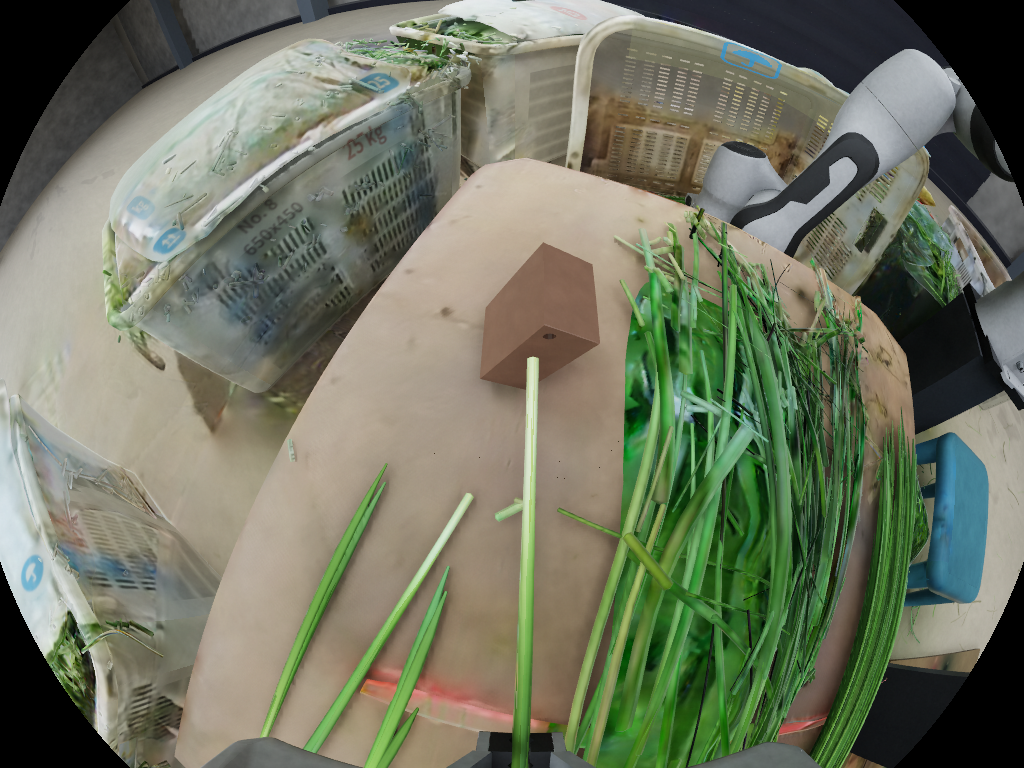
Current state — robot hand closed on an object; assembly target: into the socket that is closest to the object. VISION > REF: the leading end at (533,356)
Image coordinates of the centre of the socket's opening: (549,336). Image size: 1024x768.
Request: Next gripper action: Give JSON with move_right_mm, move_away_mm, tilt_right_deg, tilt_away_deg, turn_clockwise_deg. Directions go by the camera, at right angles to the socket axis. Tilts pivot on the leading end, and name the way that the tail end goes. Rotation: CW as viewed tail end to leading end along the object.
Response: {"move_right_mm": 6.9, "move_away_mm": 0.5, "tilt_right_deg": 0, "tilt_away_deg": -7, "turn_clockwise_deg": 0}

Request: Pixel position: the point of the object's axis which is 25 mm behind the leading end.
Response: (531,415)

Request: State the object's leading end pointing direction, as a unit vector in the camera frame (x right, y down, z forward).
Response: [0.03, -0.96, 0.27]

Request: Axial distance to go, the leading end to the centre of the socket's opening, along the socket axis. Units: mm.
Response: 10.0 mm

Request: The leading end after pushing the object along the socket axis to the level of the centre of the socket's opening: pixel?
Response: (533,335)
